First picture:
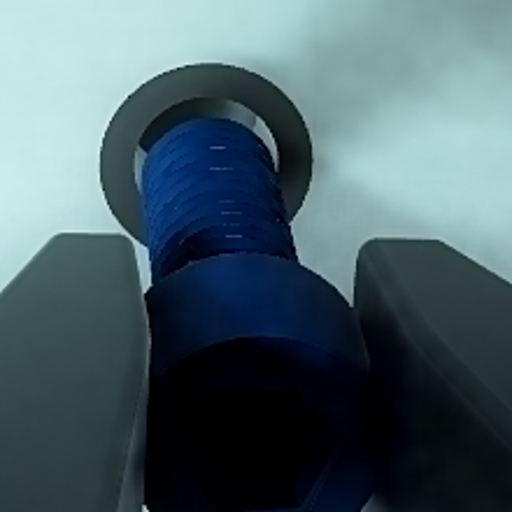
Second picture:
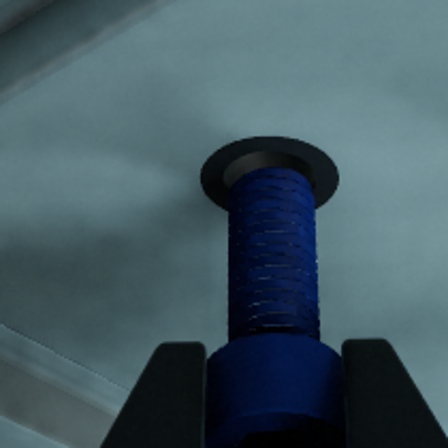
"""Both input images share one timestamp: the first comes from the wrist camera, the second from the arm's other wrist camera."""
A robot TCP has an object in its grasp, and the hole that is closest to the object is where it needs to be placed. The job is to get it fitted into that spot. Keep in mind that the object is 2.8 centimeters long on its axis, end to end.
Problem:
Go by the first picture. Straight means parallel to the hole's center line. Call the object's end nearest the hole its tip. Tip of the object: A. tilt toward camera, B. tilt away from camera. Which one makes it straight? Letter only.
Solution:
B

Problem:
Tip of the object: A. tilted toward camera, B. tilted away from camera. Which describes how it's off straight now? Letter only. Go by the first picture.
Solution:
A

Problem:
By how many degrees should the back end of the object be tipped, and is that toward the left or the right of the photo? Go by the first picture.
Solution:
2°, toward the right.

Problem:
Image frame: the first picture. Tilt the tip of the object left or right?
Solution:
Left
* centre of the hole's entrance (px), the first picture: (206, 164)
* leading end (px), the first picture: (206, 173)
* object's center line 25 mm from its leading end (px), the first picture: (250, 410)
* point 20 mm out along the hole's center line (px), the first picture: (243, 314)
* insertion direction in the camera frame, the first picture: [-0.01, -0.25, 0.97]
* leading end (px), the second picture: (271, 195)
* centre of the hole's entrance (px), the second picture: (269, 180)
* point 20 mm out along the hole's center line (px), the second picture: (271, 362)
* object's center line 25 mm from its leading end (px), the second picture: (275, 419)
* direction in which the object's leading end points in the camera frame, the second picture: [-0.07, -0.80, 0.60]
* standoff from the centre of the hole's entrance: 1.7 mm
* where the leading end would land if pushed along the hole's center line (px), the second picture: (271, 181)
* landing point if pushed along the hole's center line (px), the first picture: (204, 162)
